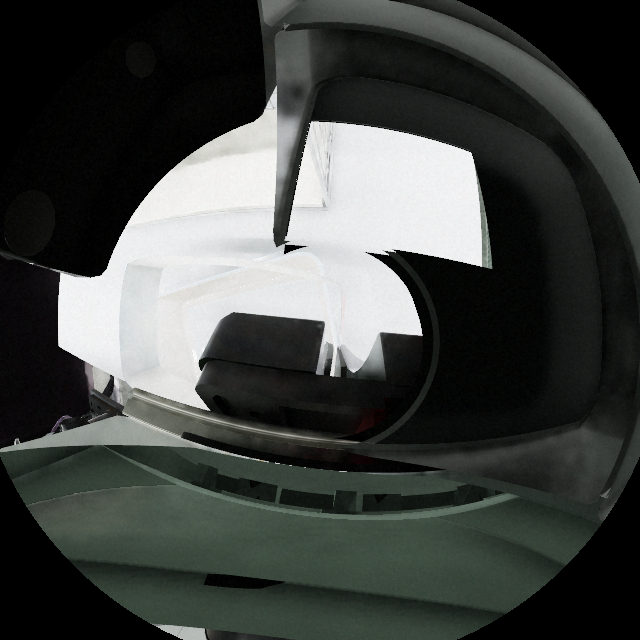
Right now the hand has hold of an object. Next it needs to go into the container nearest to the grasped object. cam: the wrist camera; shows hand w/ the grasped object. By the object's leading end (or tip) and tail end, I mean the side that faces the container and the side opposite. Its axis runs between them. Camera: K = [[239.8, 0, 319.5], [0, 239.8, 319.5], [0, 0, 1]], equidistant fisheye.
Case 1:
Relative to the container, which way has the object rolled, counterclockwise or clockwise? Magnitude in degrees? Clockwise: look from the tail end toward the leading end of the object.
clockwise, 19 degrees
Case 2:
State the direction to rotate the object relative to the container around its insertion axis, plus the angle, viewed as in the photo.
counterclockwise, 19°
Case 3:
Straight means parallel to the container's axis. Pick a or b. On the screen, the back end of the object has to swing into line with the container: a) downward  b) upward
b
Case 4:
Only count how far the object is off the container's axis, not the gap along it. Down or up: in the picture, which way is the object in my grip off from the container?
up
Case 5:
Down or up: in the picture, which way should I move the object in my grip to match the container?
down
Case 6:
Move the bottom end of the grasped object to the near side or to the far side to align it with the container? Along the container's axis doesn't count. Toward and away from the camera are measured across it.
far side
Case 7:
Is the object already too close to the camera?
Yes
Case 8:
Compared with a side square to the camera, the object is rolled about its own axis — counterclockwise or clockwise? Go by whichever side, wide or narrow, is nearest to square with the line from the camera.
clockwise
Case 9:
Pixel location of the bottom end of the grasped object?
[231, 333]
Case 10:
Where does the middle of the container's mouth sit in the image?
[226, 342]
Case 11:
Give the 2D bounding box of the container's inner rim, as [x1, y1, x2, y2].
[148, 251, 343, 406]
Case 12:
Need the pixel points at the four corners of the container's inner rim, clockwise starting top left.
[148, 301], [316, 251], [343, 392], [170, 406]
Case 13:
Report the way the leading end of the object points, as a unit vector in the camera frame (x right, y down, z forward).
[0.13, -0.09, 0.99]
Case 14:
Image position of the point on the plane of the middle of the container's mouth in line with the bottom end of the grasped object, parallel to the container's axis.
[234, 332]
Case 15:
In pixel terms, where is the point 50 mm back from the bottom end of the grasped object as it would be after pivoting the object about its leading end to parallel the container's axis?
[196, 341]
